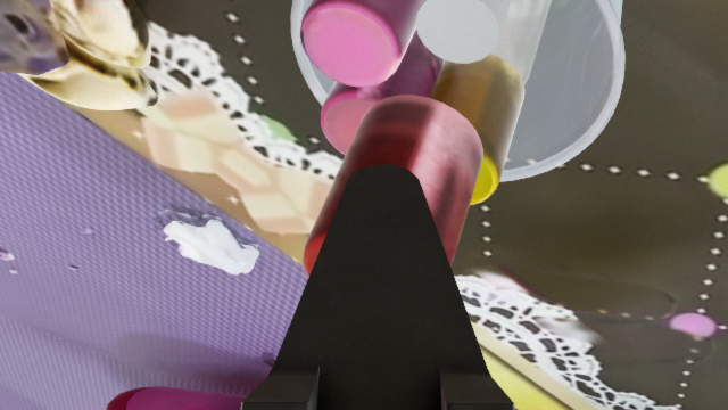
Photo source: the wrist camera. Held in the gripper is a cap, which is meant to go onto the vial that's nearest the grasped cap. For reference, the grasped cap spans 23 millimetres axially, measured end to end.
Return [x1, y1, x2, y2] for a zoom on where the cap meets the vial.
[370, 0, 670, 300]
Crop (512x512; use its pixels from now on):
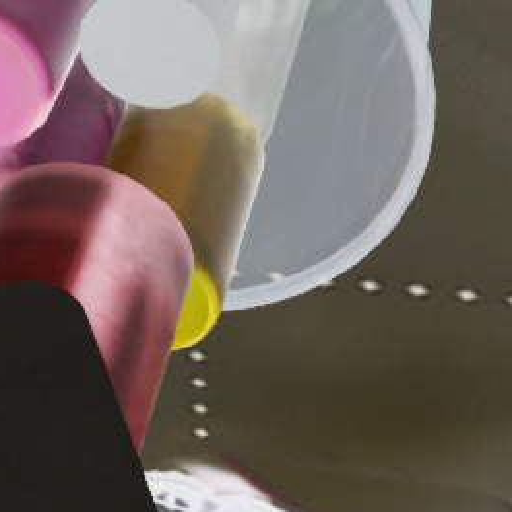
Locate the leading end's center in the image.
[86, 246]
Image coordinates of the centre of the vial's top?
[148, 49]
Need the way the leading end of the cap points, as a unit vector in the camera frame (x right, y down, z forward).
[0.30, -0.73, 0.62]
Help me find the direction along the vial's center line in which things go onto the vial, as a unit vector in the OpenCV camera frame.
[0.30, -0.73, 0.62]
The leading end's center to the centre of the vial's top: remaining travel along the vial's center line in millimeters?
23 mm
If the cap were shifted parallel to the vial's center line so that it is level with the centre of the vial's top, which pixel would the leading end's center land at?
[154, 70]
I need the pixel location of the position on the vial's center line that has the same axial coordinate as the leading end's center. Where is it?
[79, 225]
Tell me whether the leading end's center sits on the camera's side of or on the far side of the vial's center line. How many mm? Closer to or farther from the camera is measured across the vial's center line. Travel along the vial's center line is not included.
Far side, 2 mm
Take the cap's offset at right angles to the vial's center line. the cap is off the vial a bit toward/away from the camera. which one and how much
away, 2 mm
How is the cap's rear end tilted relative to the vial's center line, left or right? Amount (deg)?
0°
